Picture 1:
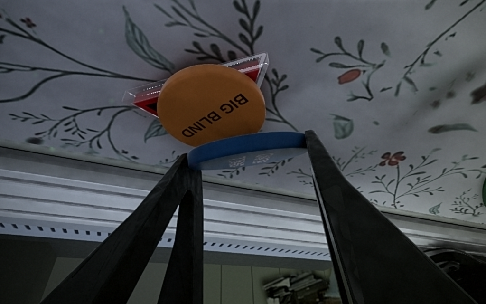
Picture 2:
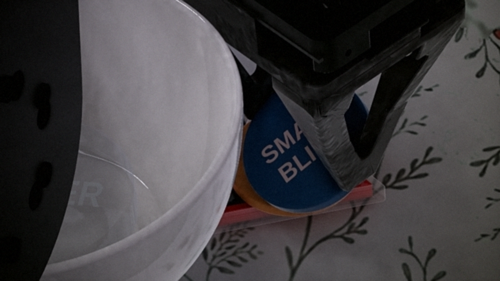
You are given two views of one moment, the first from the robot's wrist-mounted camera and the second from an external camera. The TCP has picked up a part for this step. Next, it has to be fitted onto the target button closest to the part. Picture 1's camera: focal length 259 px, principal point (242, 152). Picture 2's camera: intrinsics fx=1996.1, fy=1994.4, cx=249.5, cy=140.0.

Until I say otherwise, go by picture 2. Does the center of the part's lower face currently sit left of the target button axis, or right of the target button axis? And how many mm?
right, 6 mm
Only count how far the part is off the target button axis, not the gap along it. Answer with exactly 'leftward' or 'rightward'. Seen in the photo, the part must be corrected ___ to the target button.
leftward
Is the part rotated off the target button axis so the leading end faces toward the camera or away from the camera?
away
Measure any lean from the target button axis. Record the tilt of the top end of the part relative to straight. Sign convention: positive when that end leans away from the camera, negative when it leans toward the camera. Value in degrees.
-17°
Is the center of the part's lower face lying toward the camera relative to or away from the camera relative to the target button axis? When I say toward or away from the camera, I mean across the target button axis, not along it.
toward
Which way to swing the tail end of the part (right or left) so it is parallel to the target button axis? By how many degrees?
right, 23°
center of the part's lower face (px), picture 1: (247, 146)
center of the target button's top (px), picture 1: (212, 117)
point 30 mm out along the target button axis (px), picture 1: (209, 173)
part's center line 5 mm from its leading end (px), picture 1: (249, 158)
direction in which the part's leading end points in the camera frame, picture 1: [-0.14, -0.98, 0.15]
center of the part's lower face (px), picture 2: (311, 147)
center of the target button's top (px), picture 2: (293, 155)
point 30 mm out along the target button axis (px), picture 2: (288, 98)
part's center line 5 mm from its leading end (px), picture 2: (305, 142)
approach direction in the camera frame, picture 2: [0.08, 0.67, 0.74]
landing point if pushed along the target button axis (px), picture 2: (314, 182)
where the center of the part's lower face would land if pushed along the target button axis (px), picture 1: (245, 115)
